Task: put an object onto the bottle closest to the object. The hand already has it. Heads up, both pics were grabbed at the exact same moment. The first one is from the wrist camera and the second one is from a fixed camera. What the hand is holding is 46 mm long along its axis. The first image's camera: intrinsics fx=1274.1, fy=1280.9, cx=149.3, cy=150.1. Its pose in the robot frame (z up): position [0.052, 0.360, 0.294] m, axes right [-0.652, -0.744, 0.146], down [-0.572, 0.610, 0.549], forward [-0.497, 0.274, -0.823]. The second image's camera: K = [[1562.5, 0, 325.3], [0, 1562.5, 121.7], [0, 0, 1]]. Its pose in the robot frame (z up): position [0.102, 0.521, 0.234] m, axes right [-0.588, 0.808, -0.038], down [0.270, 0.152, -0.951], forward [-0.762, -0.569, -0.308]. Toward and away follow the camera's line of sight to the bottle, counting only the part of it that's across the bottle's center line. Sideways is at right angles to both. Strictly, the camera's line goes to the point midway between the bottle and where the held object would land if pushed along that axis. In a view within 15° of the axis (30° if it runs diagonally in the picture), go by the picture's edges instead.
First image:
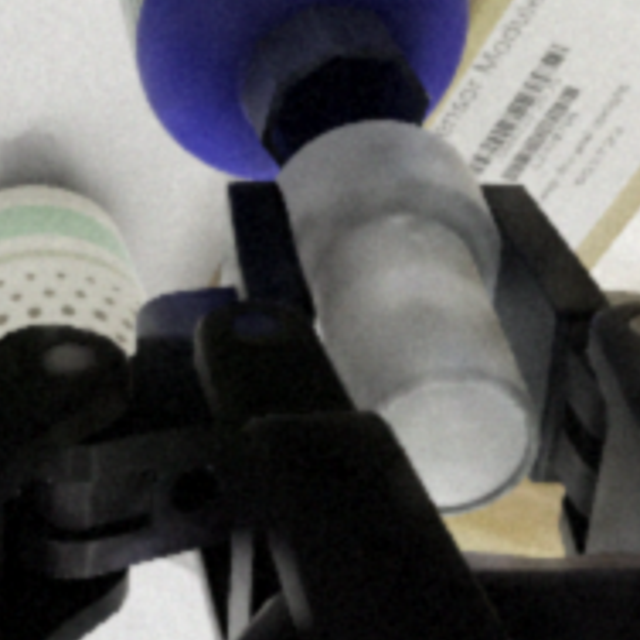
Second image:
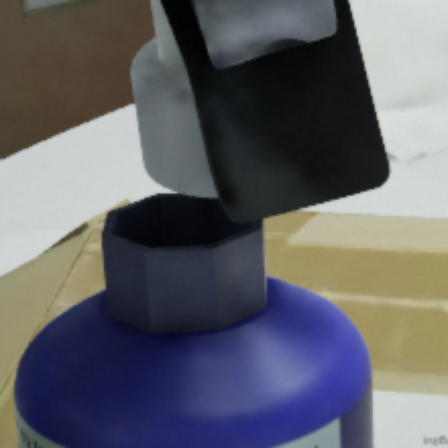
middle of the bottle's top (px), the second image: (183, 219)
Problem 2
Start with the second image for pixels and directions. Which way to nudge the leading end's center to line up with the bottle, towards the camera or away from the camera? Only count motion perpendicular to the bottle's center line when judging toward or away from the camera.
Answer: towards
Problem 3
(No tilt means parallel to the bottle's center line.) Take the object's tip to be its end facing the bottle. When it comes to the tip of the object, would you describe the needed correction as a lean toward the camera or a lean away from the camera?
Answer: Toward
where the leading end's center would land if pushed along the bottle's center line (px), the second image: (250, 207)
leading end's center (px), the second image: (247, 148)
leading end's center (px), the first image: (370, 216)
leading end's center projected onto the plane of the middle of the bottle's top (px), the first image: (352, 179)
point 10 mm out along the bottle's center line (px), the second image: (178, 151)
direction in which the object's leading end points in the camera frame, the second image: [0.11, 0.89, 0.44]
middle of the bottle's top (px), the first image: (346, 120)
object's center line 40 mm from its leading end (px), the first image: (437, 412)
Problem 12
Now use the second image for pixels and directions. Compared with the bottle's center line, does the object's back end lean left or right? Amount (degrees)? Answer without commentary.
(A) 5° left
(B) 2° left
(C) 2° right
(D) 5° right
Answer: A
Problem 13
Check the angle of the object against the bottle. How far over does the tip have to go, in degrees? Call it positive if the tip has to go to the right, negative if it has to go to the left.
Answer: -5°
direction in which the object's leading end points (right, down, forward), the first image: [-0.02, -0.46, 0.89]
